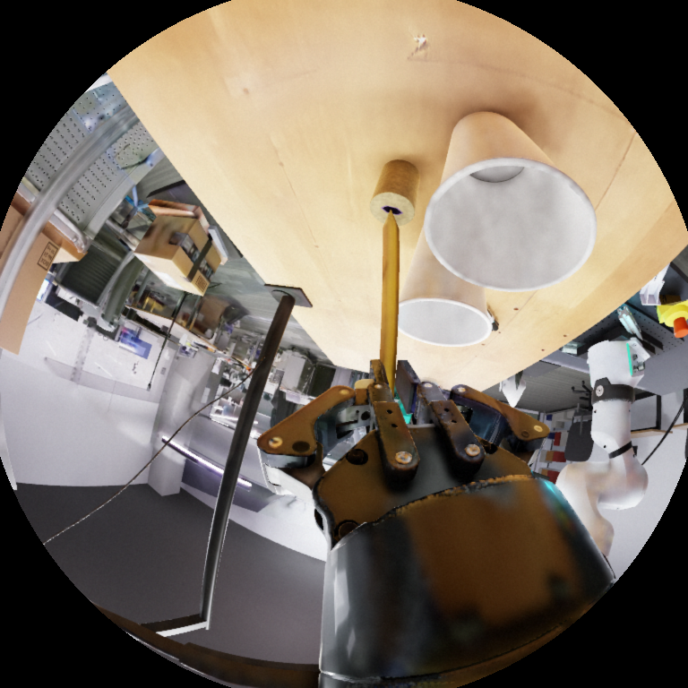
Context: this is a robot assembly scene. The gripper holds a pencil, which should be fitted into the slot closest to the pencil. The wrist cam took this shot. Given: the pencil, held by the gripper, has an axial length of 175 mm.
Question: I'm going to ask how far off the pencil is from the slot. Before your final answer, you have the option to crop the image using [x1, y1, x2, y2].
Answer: [350, 190, 450, 290]
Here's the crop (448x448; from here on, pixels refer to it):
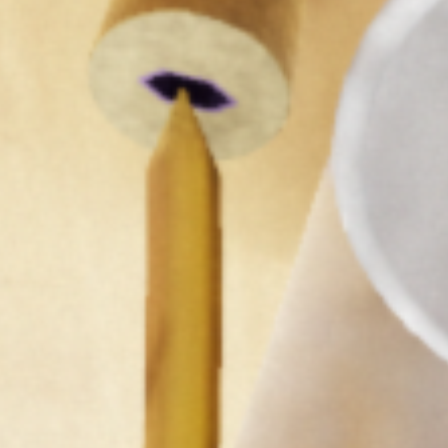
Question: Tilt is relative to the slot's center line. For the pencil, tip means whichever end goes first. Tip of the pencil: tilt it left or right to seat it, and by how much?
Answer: Right by 13°
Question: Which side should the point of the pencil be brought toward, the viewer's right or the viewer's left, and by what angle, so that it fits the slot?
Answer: The viewer's right, 13°
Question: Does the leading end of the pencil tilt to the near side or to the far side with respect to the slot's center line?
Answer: near side
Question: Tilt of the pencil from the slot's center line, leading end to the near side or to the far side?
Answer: near side
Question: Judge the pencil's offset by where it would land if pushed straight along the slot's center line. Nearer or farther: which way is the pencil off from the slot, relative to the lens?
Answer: Nearer
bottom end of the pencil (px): (182, 90)
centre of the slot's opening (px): (187, 91)
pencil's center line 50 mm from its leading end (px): (183, 374)
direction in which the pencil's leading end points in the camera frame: [0.03, -1.00, -0.09]
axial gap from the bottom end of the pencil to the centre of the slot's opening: 3 mm
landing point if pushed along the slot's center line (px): (185, 77)
